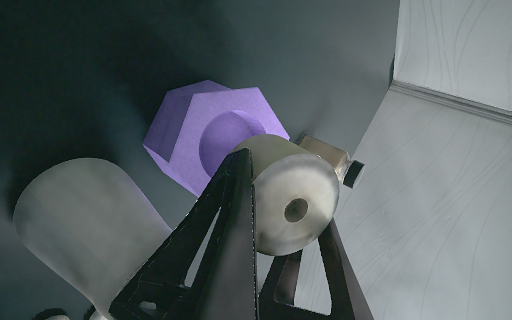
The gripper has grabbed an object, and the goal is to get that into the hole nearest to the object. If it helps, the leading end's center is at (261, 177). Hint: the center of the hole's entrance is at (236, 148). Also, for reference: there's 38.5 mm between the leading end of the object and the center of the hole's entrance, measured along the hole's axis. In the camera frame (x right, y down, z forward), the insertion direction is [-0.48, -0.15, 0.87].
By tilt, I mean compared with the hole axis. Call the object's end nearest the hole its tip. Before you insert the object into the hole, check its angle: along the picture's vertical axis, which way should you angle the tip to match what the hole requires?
Down
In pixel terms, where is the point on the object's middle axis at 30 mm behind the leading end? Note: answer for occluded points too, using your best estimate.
(289, 203)
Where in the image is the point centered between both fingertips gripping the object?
(280, 175)
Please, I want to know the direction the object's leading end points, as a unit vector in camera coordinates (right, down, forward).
[-0.40, -0.34, 0.85]
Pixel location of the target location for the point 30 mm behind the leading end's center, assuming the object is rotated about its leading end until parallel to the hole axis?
(294, 191)
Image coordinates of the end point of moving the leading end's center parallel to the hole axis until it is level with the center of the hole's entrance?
(233, 166)
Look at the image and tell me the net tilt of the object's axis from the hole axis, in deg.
11°
